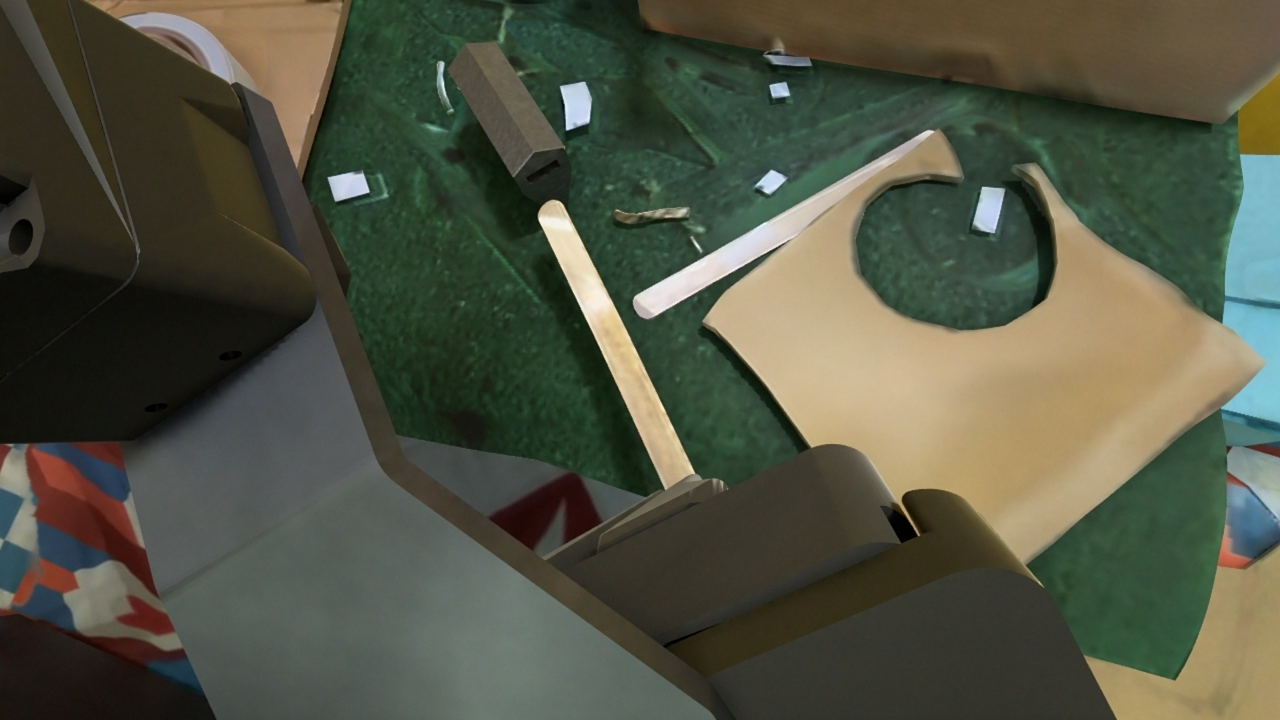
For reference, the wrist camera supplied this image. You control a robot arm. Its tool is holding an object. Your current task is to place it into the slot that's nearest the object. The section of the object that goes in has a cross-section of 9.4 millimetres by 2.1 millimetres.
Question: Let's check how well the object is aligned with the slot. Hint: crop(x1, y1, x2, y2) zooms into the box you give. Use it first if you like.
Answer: crop(460, 80, 650, 270)
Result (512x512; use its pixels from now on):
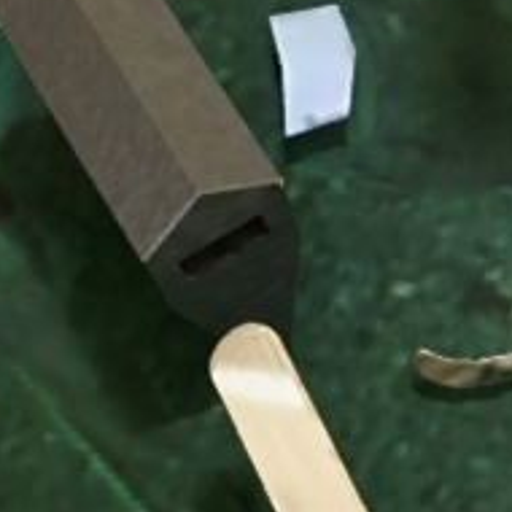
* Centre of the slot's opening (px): [225, 247]
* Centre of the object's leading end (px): [234, 335]
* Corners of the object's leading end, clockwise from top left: [206, 352], [253, 313], [263, 319], [216, 357]
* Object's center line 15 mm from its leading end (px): [283, 438]
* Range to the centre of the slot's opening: 20.5 cm
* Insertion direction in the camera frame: [-0.51, -0.82, 0.28]
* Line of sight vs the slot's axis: 54°
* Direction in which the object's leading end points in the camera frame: [-0.42, -0.86, 0.30]
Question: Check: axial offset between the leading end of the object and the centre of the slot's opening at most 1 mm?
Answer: No
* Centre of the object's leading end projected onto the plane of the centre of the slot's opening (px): [194, 270]
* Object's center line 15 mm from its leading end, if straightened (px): [295, 432]
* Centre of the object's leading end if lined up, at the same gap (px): [266, 312]
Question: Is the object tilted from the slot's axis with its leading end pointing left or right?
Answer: Right
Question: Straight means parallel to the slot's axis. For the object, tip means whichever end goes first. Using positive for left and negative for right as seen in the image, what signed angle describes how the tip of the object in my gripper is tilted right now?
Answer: -6°
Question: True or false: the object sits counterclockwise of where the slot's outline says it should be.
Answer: True.
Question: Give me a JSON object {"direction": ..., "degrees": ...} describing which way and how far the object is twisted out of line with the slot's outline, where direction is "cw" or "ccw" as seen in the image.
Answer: {"direction": "ccw", "degrees": 23}
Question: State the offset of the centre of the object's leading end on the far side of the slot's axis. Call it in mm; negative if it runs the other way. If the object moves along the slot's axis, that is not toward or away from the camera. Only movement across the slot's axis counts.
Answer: 0.6
